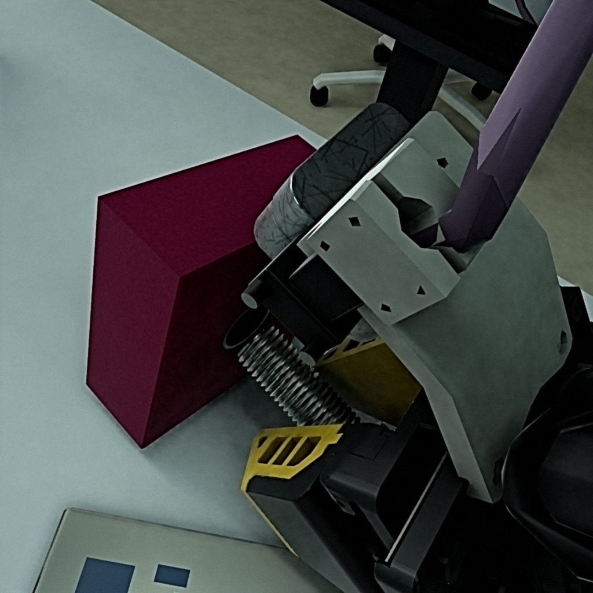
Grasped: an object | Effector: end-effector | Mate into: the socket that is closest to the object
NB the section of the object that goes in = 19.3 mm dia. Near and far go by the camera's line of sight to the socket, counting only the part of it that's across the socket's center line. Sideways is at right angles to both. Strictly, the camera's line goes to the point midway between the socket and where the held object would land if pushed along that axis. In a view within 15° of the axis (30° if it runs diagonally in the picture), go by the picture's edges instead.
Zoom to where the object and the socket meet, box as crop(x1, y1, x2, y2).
crop(180, 260, 350, 430)
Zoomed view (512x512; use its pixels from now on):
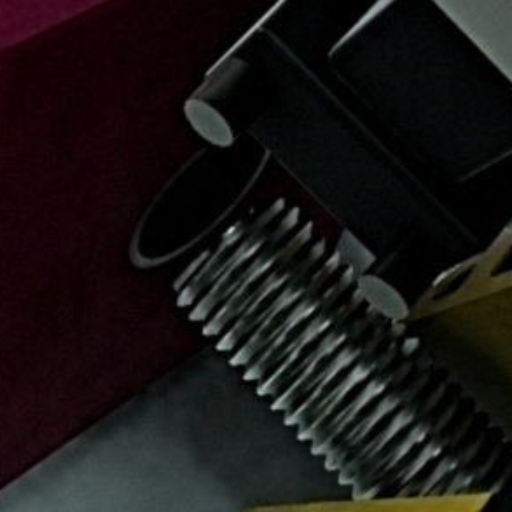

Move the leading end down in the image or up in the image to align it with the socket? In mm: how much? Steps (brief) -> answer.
Leading end at (223, 238), socket at (204, 193)
Gap along the axis ≈ 5.5 mm
Pushed straight in, it lands at (193, 209)
Its miss has a component of 18.5 px down in the image
Scale that way ≈ 7.95 px/mm
Offset = 18.5 / 7.95 = 2.3 mm
Answer: up, 2.3 mm

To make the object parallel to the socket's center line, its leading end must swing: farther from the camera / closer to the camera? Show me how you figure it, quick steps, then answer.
If it were straight, the object would be seen about 72° from end-on
It's seen about 87° from end-on
Its rear end leans 87 - 72 = 15° farther from the camera, so its leading end points closer to the camera
Answer: farther

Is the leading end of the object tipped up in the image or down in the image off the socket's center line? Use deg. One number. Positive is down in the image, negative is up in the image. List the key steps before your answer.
Leading end at (223, 238)
30 mm back along its center line: (385, 415)
If it were straight, that would be at (394, 403)
The difference has a component of 14.9 px down in the image
At about 8.23 px/mm, that's 14.9 / 8.23 = 1.8 mm
Its rear end leans asin(1.8 / 30) = 3° that way, so its leading end points up in the image
Answer: -3
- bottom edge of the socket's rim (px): (142, 256)
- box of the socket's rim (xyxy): [138, 127, 267, 258]
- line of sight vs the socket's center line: 71°
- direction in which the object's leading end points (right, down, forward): [-0.68, -0.73, 0.06]
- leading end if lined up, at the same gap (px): (234, 222)
